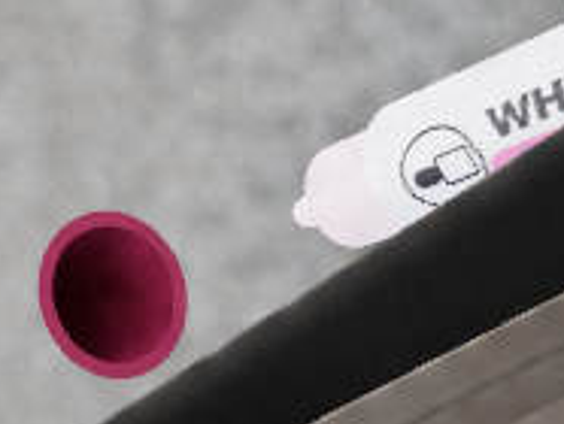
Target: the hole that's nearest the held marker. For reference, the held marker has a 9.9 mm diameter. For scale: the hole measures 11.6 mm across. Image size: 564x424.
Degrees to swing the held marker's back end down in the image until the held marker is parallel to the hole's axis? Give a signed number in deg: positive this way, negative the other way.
0

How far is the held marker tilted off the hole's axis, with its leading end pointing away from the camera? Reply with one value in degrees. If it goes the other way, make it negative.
-1

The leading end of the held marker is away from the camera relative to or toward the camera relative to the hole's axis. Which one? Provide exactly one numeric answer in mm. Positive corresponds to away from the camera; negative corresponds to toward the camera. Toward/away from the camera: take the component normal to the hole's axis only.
+1.6

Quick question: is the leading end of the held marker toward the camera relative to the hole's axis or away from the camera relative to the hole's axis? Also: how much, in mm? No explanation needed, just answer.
away, 1.6 mm
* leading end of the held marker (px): (299, 216)
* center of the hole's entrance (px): (114, 293)
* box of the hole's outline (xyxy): [52, 225, 174, 363]
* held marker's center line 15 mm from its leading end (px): (422, 164)
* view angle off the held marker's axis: 39 degrees
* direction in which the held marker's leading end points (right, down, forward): [-0.64, 0.33, 0.70]
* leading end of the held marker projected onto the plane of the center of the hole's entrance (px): (129, 285)
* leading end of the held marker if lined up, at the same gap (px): (284, 224)
